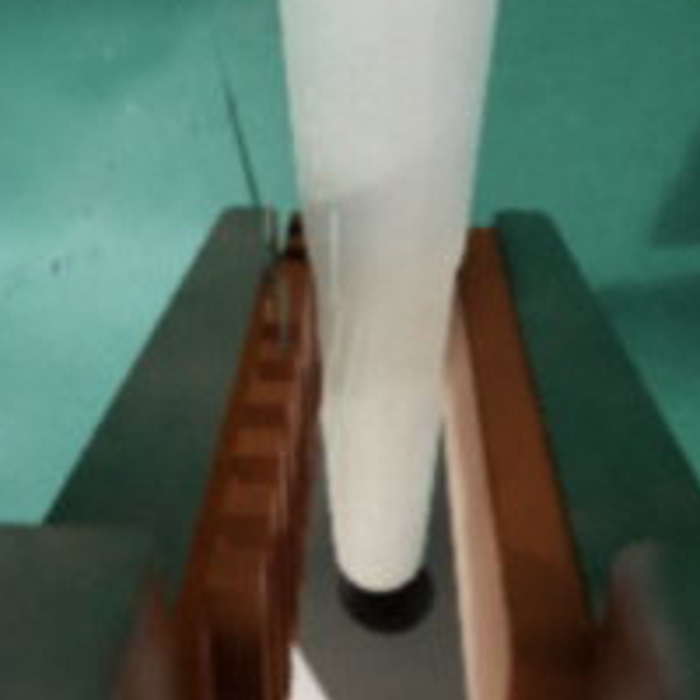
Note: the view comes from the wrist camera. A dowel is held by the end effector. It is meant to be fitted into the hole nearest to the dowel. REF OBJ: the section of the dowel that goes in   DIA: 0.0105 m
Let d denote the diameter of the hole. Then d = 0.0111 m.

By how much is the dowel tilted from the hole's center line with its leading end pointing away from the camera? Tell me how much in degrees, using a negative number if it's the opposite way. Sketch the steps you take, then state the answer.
If it were straight, the dowel would be seen about 30° from end-on
It's seen about 19° from end-on
Its rear end leans 30 - 19 = 11° nearer to the camera, so its leading end points further from the camera
Final answer: 11

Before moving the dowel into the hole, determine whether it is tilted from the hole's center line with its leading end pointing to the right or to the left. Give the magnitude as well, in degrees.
right, 2°

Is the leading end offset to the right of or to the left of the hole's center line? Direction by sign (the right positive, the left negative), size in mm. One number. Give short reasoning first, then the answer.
Leading end at (379, 549), hole at (386, 589)
Gap along the axis ≈ 9.4 mm
Pushed straight in, it lands at (374, 587)
Its miss has a component of 12.2 px to the left
Scale that way ≈ 7.85 px/mm
Offset = 12.2 / 7.85 = 1.6 mm
Final answer: -1.6

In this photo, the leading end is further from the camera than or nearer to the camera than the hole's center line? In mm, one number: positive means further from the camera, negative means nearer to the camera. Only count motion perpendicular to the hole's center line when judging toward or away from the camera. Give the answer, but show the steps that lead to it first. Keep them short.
Leading end at (379, 549), hole at (386, 589)
Gap along the axis ≈ 9.4 mm
Pushed straight in, it lands at (374, 587)
Its miss has a component of 0.3 px further from the camera
Scale that way ≈ 7.18 px/mm
Offset = 0.3 / 7.18 = 0.0 mm
Final answer: 0.0
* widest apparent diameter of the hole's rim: 89 px
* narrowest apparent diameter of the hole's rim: 80 px
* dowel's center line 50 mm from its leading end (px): (383, 334)
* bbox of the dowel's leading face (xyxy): [335, 507, 423, 593]
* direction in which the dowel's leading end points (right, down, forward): [0.02, 0.54, 0.84]
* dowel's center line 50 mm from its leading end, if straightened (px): (417, 239)
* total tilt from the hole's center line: 12°
